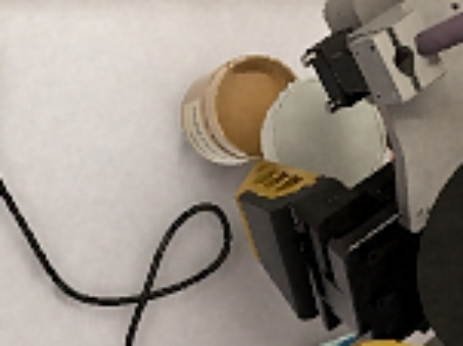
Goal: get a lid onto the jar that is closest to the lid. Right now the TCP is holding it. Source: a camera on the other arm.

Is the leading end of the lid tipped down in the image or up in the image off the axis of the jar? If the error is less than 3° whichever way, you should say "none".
Down
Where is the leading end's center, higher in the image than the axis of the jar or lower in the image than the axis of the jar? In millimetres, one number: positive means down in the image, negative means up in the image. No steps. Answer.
21.7
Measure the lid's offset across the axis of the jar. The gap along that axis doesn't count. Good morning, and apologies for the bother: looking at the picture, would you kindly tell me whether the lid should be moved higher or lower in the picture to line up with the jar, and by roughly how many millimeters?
Higher, by 21.7 mm
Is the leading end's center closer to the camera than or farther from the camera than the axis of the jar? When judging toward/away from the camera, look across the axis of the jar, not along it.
Farther
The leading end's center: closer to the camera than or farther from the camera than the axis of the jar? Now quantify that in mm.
Farther, 15.5 mm
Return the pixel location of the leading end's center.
(319, 143)
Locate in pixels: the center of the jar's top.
(260, 106)
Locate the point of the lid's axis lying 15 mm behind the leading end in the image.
(329, 133)
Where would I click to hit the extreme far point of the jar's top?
(306, 97)
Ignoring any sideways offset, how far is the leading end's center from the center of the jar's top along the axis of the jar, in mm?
Hard to tell from this far: roughly 6 to 44 mm. A closer look would help.
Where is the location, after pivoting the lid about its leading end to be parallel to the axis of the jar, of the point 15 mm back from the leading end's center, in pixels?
(333, 141)
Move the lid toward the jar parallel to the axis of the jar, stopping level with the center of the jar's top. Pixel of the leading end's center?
(298, 145)
